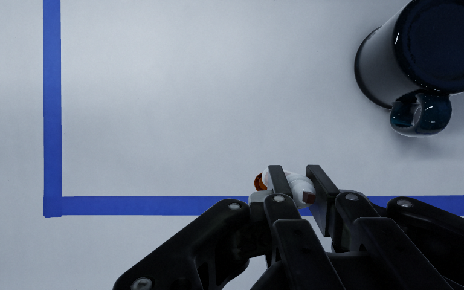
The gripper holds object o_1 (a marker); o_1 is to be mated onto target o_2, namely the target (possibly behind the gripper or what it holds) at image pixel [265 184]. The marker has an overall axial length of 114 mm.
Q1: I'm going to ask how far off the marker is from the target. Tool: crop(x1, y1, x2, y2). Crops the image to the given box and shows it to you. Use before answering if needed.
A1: crop(220, 130, 320, 230)
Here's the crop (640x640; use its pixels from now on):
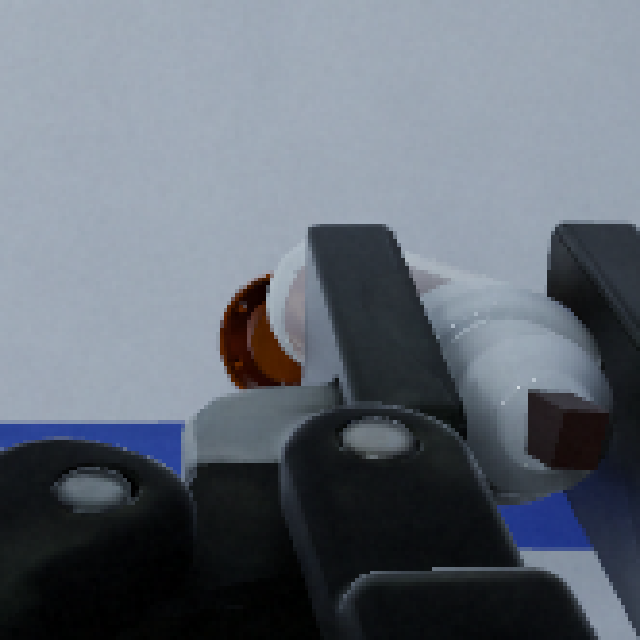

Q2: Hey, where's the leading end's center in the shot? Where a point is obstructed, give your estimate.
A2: [337, 303]

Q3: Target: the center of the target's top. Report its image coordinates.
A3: [290, 346]

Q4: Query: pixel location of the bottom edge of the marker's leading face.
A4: [337, 374]

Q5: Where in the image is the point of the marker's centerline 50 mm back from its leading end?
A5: [410, 344]

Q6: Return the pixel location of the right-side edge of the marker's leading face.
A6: [407, 303]

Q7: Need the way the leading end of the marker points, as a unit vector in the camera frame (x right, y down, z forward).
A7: [-0.01, 0.02, 1.00]

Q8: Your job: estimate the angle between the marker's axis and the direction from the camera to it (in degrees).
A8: 9°

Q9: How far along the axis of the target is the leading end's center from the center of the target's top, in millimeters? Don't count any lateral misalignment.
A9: Unclear when looking along the axis: about 0 to 22 mm. A side view would help.

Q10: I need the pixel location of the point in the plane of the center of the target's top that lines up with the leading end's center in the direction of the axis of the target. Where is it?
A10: [335, 299]

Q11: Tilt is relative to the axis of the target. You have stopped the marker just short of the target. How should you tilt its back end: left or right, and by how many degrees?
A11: Left, 5°

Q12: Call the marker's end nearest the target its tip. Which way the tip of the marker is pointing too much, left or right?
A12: It points too much to the left.

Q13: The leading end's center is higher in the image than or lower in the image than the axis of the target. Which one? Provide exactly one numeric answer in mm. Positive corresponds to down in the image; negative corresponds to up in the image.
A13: -5.9

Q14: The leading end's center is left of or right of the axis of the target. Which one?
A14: right

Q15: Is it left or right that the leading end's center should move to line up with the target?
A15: left

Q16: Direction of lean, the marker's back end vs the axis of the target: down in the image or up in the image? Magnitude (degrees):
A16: up, 1°
